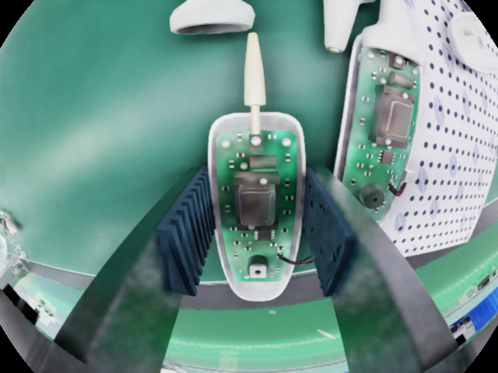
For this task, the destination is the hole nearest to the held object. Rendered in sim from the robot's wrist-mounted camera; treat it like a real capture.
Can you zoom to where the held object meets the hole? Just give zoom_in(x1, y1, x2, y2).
zoom_in(140, 0, 360, 220)
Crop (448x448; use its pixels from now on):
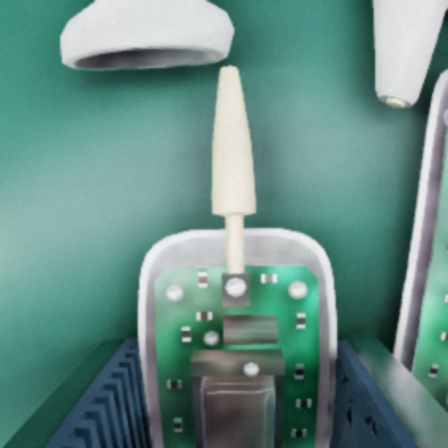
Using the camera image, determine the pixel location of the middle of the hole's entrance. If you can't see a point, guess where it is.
(142, 58)
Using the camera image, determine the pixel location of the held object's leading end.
(228, 69)
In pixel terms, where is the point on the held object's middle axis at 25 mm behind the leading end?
(234, 216)
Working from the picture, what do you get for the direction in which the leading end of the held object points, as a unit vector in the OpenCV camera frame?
[-0.03, -0.93, -0.36]
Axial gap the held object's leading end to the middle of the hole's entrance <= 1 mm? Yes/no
Yes
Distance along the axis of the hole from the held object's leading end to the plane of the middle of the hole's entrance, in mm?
1 mm
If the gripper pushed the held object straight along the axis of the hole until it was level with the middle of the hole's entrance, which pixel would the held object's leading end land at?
(229, 64)
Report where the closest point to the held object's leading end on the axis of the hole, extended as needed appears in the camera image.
(142, 63)
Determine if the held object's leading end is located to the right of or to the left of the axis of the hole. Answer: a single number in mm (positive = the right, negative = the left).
13
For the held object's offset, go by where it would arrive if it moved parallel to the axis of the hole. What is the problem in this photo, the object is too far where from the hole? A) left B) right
B
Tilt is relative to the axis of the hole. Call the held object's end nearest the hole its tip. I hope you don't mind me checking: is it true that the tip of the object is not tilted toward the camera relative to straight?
Yes
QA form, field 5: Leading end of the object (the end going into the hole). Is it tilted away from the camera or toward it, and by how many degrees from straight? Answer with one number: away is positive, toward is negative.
6.4°
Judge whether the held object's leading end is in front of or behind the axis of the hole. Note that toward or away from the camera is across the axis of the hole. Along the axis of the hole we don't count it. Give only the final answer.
Behind
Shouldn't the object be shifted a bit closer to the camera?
Yes
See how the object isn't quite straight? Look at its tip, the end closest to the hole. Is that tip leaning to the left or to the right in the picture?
Left
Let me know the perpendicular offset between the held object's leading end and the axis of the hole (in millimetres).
14
